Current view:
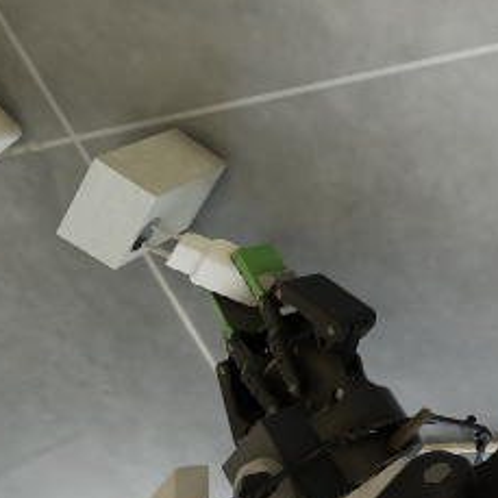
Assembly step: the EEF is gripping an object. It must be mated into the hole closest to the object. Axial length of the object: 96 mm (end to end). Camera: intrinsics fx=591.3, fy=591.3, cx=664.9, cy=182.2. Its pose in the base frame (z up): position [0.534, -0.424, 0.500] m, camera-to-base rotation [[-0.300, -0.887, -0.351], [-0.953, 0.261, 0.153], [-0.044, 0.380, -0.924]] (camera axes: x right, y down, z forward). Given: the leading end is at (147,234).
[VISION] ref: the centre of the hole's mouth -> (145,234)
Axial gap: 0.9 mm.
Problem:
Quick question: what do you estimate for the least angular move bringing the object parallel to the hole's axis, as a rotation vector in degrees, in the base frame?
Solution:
[-7, 11, 0]
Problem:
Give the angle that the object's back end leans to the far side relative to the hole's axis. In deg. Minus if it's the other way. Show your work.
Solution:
If it were straight, the object would be seen about 73° from end-on
It's seen about 82° from end-on
Its back end leans 82 - 73 = 9° to the far side, so its leading end points to the near side
=> +9
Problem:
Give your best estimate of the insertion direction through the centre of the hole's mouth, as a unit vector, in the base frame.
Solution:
[0.85, 0.52, 0.00]
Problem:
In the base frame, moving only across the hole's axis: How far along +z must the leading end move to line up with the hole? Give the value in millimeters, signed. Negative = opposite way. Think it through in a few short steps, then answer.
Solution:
Move toward the bottom of the picture ≈ 0.4 mm, along [-0.35, 0.57, 0.74]
Move to the far side ≈ 0.2 mm, along [-0.39, 0.64, -0.67]
z: 0.4 × 0.74 + 0.2 × -0.67 = 0.2 mm
=> +0.2
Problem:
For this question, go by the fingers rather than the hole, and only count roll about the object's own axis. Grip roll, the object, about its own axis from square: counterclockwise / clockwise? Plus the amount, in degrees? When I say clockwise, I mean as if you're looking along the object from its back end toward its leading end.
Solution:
3 degrees counterclockwise
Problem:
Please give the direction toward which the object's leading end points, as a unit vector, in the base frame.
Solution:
[0.83, 0.51, 0.22]
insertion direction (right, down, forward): [-0.75, -0.62, -0.22]
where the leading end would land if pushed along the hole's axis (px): (146,233)
